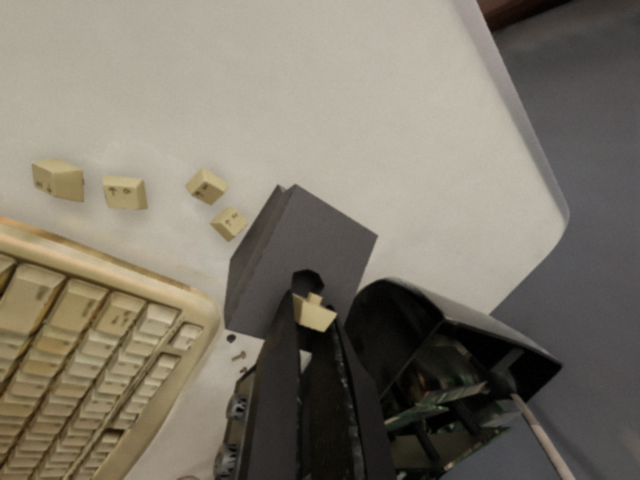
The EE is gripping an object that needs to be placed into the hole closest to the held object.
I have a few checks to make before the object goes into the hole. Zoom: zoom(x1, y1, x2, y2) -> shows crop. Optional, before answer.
zoom(240, 220, 360, 340)
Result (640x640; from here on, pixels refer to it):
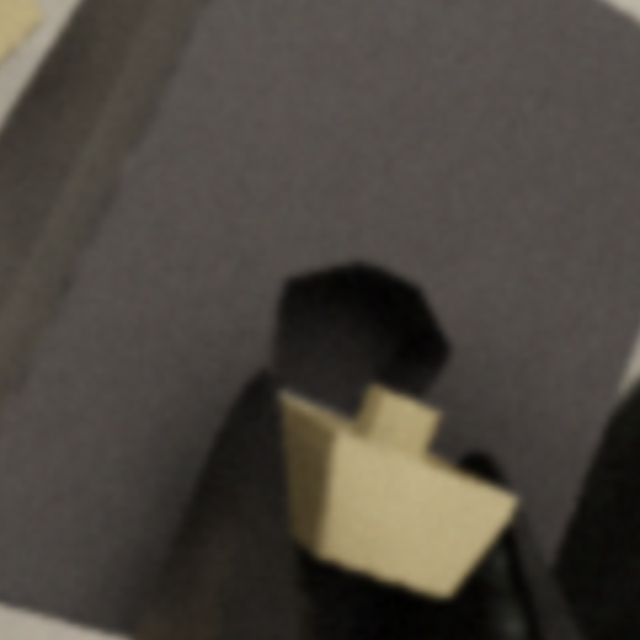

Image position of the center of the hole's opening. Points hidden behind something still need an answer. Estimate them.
[360, 345]

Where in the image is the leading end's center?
[337, 446]

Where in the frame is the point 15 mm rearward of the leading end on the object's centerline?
[409, 495]

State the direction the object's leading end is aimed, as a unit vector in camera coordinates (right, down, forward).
[-0.44, 0.01, 0.90]

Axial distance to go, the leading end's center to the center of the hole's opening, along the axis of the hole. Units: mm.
3 mm

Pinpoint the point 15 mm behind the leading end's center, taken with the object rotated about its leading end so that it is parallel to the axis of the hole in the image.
[407, 499]

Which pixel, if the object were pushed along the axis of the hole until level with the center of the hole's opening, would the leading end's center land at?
[326, 438]

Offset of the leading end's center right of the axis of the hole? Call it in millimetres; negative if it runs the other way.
-3

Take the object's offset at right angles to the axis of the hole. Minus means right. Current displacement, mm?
3 mm

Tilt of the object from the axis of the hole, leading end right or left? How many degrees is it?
left, 0.8°

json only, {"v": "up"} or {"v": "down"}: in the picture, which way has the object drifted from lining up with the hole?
{"v": "down"}

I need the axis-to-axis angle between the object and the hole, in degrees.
1.3°
